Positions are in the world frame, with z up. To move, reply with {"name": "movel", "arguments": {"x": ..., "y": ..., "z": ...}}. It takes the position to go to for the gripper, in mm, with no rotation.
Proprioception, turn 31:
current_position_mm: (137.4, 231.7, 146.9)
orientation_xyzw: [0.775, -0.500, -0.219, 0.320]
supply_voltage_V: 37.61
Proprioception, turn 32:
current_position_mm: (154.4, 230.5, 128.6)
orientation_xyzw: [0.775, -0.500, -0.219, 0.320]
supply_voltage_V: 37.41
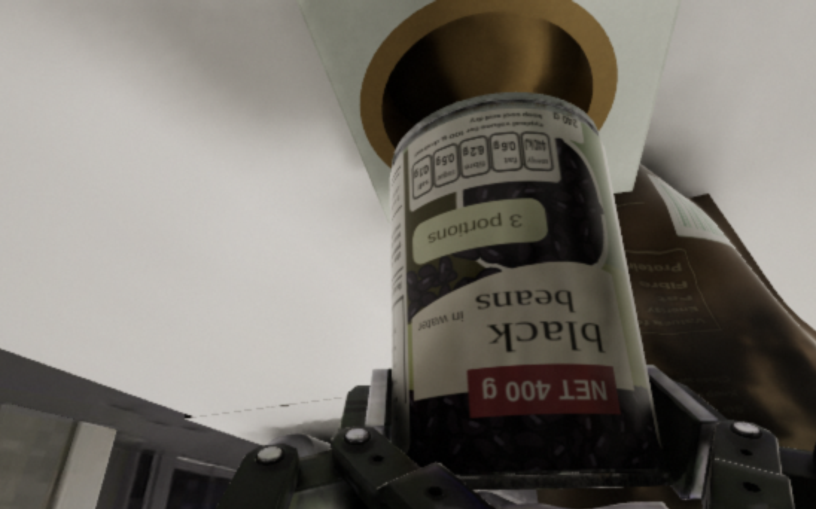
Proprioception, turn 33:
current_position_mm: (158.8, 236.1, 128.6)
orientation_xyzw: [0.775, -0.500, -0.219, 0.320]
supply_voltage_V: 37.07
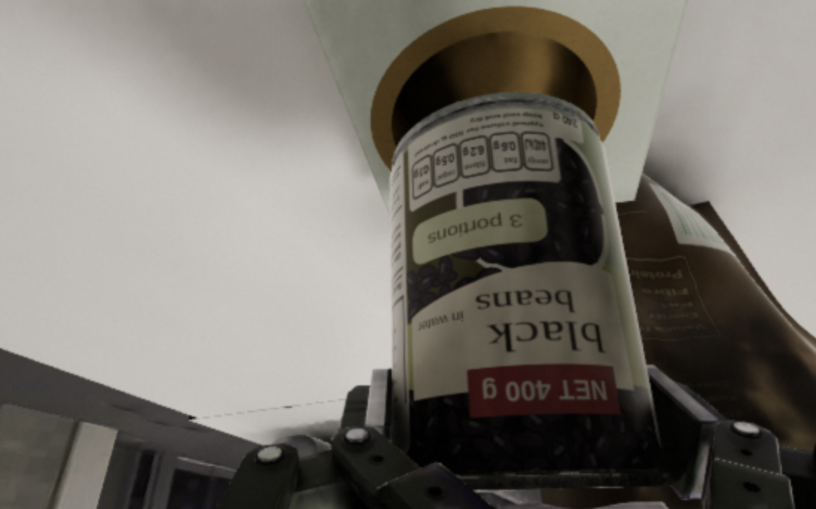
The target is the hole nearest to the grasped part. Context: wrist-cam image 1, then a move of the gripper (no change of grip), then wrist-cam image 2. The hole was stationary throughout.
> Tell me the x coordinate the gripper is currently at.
158.8

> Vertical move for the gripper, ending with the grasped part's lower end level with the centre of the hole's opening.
{"name": "movel", "arguments": {"x": 158.8, "y": 236.1, "z": 108.5}}

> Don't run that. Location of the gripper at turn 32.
(154.4, 230.5, 128.6)

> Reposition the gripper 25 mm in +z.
{"name": "movel", "arguments": {"x": 158.8, "y": 236.1, "z": 153.6}}
